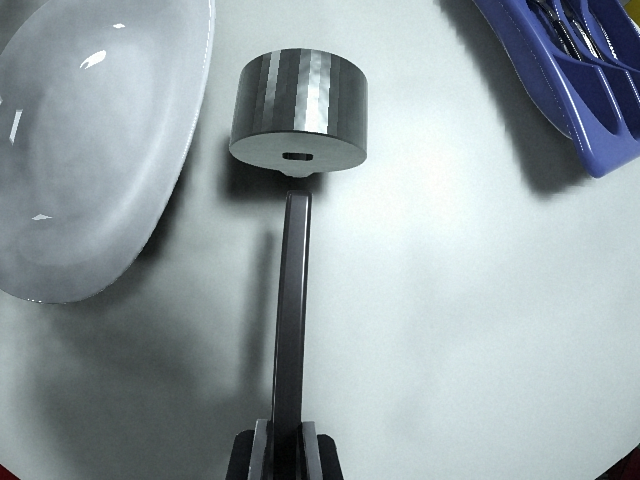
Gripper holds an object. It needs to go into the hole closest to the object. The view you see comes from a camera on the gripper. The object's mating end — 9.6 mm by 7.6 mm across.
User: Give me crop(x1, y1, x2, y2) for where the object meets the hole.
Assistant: crop(210, 120, 380, 290)
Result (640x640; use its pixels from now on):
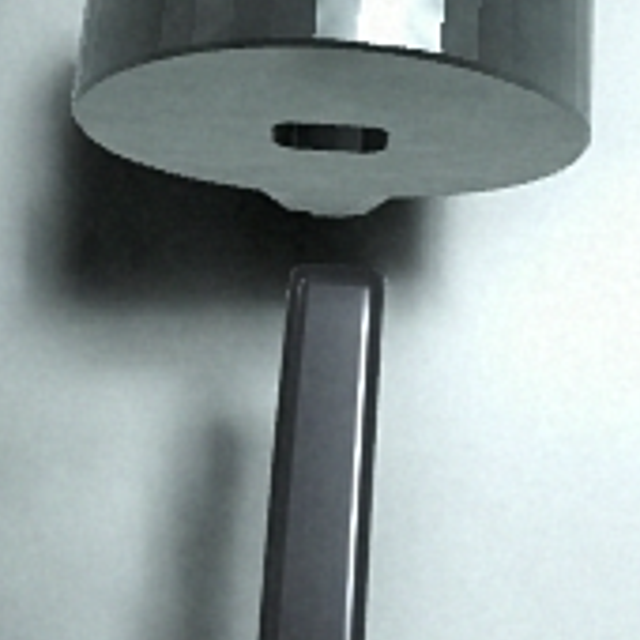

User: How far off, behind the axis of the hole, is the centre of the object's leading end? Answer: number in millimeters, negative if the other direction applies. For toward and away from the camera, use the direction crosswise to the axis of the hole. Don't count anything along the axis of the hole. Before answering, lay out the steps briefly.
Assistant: Leading end at (338, 266), hole at (330, 138)
Gap along the axis ≈ 13.2 mm
Pushed straight in, it lands at (347, 134)
Its miss has a component of 4.7 px toward the viewer
Scale that way ≈ 2.84 px/mm
Offset = 4.7 / 2.84 = 1.7 mm
So: -1.7

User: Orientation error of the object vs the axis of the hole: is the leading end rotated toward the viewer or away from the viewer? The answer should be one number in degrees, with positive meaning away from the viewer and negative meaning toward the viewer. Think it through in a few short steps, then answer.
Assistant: If it were straight, the object would be seen about 80° from end-on
It's seen about 74° from end-on
Its rear end leans 80 - 74 = 6° toward the viewer, so its leading end points away from the viewer
So: 6

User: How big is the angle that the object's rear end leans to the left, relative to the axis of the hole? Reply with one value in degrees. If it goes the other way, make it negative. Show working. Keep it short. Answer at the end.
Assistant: Leading end at (338, 266)
30 mm back along its center line: (315, 582)
If it were straight, that would be at (321, 580)
The difference has a component of 6.2 px to the left
At about 10.67 px/mm, that's 6.2 / 10.67 = 0.6 mm
Its rear end leans asin(0.6 / 30) = 1° that way, so its leading end points to the right
So: 1

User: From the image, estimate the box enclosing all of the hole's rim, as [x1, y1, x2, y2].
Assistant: [272, 122, 389, 153]

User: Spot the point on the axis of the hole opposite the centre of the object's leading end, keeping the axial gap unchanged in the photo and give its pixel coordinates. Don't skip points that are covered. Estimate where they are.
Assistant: (321, 268)
